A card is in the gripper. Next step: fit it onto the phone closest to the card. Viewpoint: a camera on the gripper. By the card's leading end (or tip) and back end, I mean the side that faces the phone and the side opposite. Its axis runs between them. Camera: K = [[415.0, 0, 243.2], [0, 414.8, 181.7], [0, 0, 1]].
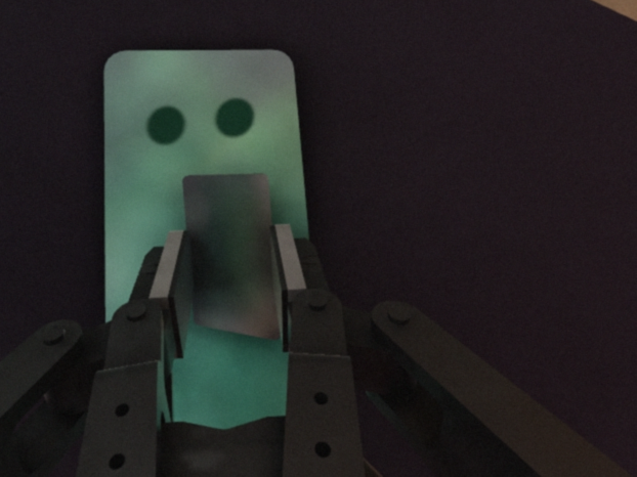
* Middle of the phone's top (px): [208, 251]
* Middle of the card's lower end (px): [232, 255]
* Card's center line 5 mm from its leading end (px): [231, 258]
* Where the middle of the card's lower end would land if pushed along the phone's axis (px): [232, 255]
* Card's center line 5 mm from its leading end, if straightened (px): [232, 254]
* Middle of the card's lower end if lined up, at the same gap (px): [205, 251]
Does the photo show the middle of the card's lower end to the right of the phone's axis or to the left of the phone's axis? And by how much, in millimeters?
9.6 mm right
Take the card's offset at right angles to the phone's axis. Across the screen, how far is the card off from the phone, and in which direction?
9.6 mm to the right
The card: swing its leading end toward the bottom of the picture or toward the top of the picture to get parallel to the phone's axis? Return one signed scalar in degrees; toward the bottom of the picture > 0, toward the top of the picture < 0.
13
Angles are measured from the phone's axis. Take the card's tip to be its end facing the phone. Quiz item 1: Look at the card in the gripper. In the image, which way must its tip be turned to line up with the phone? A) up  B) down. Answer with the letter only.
B
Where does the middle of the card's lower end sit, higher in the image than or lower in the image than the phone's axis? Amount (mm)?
1.4 mm lower
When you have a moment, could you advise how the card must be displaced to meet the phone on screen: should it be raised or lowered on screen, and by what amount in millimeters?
Raised, 1.4 mm
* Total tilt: 14°
